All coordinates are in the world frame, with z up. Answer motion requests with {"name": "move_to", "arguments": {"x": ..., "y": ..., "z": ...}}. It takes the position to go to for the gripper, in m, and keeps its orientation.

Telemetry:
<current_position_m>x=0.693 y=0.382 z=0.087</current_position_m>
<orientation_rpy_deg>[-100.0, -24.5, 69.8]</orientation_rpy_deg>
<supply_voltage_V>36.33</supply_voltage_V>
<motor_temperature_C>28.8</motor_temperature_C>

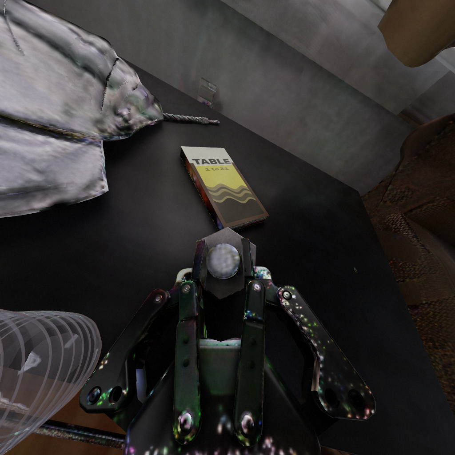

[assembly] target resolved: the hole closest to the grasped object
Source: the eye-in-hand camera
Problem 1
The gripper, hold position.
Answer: {"name": "move_to", "arguments": {"x": 0.693, "y": 0.382, "z": 0.087}}
